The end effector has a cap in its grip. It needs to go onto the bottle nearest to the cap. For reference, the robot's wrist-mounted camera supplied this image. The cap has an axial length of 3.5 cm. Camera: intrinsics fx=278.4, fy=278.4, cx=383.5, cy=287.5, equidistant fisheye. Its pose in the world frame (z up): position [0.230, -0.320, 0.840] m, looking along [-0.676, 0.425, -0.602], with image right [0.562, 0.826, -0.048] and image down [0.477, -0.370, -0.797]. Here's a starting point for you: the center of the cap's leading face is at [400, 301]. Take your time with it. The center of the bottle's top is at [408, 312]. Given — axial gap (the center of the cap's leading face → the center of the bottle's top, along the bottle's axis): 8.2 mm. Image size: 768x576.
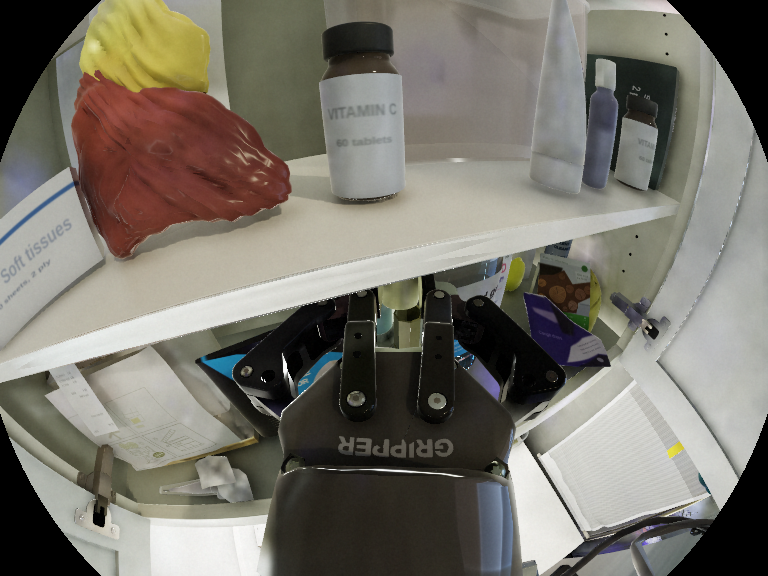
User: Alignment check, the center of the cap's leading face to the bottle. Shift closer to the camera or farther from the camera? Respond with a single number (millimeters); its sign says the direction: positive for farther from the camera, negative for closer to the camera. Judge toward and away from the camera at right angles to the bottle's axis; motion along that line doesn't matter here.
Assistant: -1.9
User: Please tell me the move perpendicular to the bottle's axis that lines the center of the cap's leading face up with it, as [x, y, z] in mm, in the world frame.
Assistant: [5.0, 3.3, 0.0]
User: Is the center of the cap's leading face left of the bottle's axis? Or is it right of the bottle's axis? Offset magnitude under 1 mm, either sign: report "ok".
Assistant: Left
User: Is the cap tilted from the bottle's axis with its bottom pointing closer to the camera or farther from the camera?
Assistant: Closer
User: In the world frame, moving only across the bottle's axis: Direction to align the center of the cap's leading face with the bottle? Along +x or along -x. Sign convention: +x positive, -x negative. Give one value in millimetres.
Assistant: 5.0
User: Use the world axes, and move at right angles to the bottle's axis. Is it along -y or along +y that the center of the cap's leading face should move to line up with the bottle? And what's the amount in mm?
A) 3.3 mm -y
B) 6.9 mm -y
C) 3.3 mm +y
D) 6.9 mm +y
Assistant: C
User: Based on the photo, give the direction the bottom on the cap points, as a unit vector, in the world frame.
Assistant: [0.14, -0.14, -0.98]
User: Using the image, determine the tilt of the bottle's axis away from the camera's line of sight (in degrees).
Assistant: 48
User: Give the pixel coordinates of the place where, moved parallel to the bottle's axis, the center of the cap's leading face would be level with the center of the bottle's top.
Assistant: [400, 310]
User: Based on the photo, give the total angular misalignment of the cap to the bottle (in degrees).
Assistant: 12
